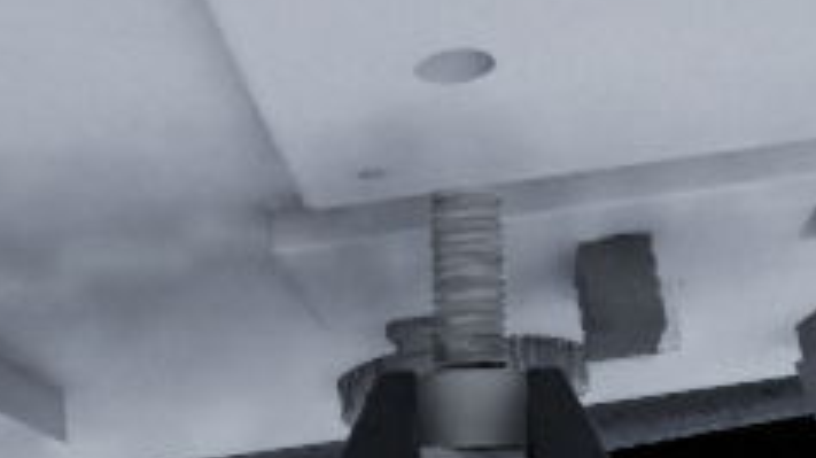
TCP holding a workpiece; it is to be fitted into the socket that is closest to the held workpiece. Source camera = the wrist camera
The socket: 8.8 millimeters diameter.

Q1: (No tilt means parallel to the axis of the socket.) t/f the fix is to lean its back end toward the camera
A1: true
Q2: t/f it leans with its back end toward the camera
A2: false
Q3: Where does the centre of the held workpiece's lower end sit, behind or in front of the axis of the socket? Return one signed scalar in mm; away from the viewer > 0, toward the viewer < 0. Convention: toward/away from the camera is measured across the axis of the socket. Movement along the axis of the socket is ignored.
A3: 1
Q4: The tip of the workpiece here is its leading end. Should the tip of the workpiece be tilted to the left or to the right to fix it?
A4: The tip should be tilted to the left.
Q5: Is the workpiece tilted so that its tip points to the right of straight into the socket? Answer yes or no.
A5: yes
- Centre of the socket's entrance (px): x=454, y=68
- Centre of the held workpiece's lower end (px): x=466, y=195
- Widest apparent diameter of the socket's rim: 78 px
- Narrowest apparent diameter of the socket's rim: 34 px
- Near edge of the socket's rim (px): x=452, y=51
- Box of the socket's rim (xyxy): [415, 50, 493, 86]
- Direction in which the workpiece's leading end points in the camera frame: [-0.03, -0.99, 0.13]
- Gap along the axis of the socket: 15 mm
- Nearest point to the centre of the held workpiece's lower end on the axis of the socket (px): x=472, y=191
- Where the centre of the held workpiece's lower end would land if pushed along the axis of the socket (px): x=448, y=73
